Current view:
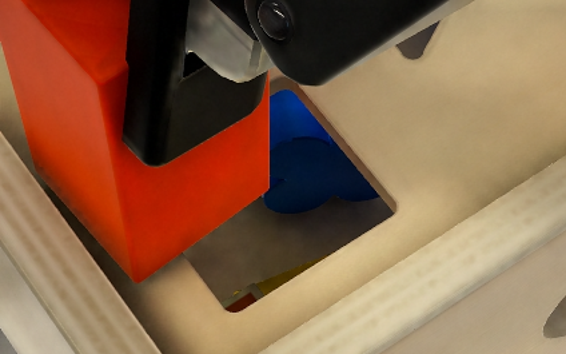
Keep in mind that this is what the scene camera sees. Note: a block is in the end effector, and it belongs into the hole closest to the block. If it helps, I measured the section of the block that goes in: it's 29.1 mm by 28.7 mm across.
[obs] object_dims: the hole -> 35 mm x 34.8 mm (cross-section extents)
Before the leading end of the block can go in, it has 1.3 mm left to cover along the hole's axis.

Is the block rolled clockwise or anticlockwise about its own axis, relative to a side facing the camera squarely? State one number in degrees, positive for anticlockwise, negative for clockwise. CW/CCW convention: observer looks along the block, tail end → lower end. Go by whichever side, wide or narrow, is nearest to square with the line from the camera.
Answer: 31
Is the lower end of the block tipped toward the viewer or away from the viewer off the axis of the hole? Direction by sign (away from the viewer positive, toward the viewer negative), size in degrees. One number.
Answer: 2
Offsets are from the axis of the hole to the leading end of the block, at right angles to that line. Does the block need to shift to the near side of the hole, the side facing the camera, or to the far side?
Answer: near
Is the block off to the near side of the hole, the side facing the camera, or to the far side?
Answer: far
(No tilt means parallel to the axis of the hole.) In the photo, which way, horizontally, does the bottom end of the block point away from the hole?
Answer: Left
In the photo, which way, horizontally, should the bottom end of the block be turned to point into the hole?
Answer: Right
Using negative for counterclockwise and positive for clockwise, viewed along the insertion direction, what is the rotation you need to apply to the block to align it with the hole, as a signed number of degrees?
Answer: +6°
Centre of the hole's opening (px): (260, 189)
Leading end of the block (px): (153, 180)
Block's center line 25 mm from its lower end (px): (142, 100)
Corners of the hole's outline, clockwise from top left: (119, 169), (287, 72), (402, 209), (230, 317)
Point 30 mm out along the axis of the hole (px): (247, 90)
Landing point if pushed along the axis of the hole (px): (154, 184)
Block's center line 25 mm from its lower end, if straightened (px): (131, 98)
